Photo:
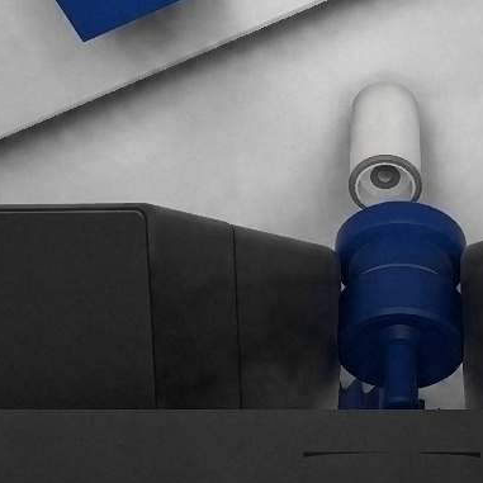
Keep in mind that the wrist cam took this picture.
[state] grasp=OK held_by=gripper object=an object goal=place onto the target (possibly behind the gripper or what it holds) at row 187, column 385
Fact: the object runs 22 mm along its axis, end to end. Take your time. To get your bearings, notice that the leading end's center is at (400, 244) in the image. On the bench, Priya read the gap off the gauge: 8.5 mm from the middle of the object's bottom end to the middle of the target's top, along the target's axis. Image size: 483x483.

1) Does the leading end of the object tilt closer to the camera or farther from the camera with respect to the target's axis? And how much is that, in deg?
closer, 10°
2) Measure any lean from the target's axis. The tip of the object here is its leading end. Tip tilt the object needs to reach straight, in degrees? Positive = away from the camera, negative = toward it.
+10°
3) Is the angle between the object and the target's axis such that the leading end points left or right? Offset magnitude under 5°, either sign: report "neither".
neither
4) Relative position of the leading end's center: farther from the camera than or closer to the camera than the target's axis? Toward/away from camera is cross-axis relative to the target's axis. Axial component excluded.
farther
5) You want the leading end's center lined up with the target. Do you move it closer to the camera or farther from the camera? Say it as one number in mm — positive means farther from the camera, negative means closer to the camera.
-2
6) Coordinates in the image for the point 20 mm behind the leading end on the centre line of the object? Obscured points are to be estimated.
(400, 391)
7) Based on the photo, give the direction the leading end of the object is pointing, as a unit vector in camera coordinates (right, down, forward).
[0.04, -0.67, 0.74]
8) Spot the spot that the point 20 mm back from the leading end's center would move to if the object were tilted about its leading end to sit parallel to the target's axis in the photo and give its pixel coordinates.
(402, 366)
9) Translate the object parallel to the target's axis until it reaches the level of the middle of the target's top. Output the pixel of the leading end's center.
(399, 199)
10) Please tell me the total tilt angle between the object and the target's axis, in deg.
10°
